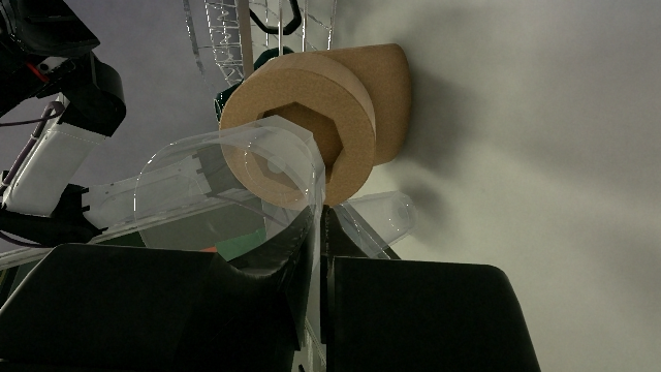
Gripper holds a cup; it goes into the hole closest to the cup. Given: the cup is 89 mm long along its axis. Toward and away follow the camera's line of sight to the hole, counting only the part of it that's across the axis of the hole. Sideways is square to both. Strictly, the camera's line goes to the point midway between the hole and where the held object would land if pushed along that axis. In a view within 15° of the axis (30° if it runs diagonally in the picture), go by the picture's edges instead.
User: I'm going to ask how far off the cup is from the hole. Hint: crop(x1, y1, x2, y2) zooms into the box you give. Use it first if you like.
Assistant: crop(100, 0, 420, 320)
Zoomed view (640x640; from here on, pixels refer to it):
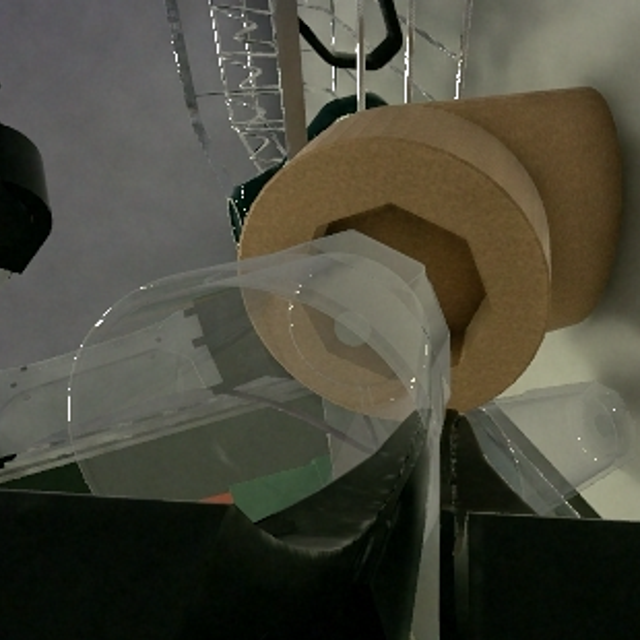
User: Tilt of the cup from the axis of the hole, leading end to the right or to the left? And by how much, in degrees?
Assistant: right, 5°
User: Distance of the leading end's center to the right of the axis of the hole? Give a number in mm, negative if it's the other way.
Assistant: -9
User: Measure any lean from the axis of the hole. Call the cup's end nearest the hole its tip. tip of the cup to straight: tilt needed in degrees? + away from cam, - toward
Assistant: -10°
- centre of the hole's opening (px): (392,300)
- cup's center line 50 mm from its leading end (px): (309,386)
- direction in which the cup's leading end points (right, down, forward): [0.10, -0.41, 0.91]
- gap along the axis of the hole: 22 mm
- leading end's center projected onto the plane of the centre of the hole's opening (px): (369,295)
